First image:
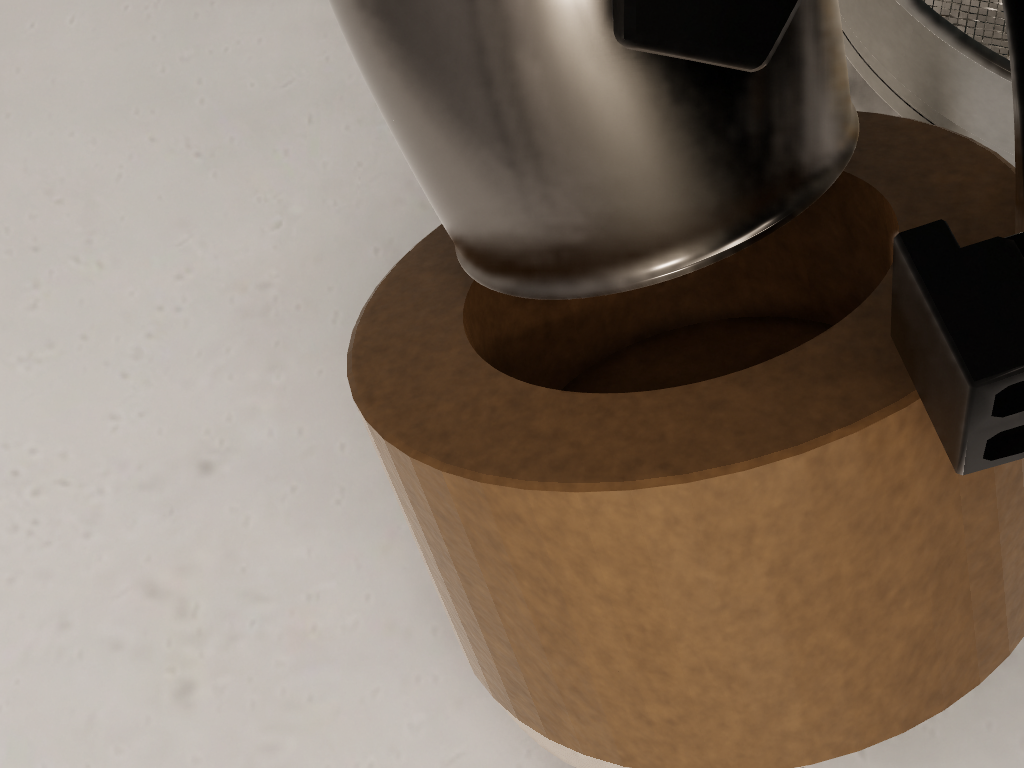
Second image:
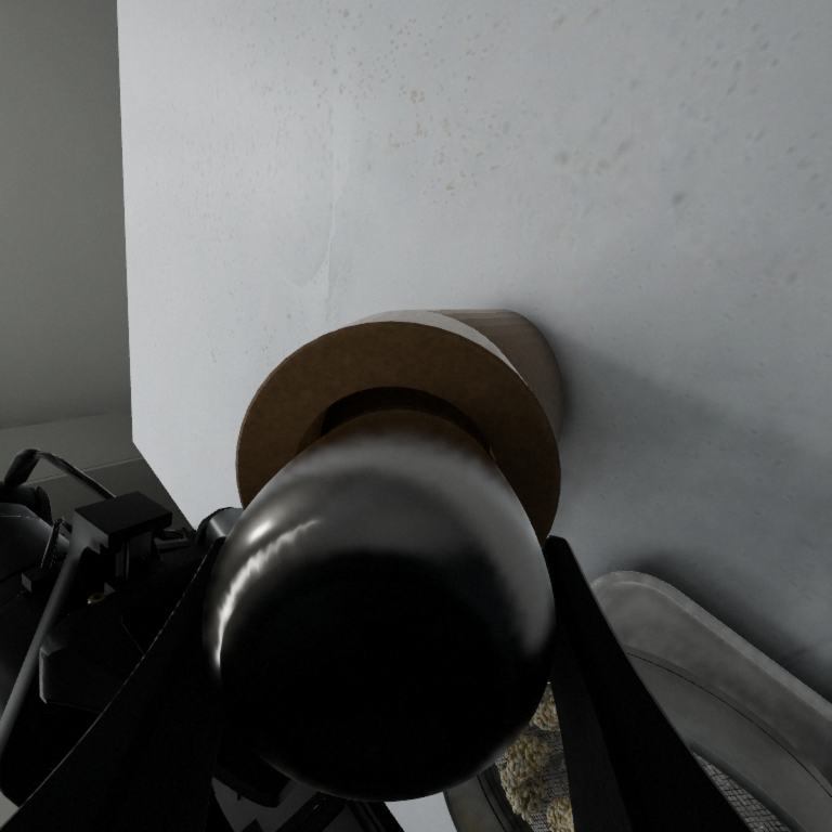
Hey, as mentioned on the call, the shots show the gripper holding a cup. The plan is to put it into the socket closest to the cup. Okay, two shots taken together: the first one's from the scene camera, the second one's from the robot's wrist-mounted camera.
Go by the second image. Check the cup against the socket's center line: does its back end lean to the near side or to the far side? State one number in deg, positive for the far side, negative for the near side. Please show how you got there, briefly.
Leading end at (400, 508)
50 mm back along its center line: (383, 600)
If it were straight, that would be at (378, 615)
The difference has a component of 15.3 px to the near side
At about 3.66 px/mm, that's 15.3 / 3.66 = 4.2 mm
Its back end leans asin(4.2 / 50) = 5° that way, so its leading end points to the far side
=> -5
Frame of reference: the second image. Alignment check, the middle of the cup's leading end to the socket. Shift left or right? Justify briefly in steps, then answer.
Leading end at (400, 508), socket at (394, 487)
Gap along the axis ≈ 13.8 mm
Pushed straight in, it lands at (404, 489)
Its miss has a component of 10.4 px right
Scale that way ≈ 2.75 px/mm
Offset = 10.4 / 2.75 = 3.8 mm
=> left
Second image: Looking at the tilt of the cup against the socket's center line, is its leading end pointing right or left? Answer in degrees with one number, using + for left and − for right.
0
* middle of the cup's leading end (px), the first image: (649, 181)
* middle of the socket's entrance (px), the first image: (671, 261)
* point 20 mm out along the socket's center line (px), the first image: (646, 157)
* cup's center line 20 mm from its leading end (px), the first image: (613, 74)
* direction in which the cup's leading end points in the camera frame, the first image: [0.35, 0.78, 0.52]
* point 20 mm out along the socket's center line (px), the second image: (387, 515)
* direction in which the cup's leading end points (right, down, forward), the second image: [0.04, -0.21, 0.98]
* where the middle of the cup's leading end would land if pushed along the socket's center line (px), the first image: (666, 251)
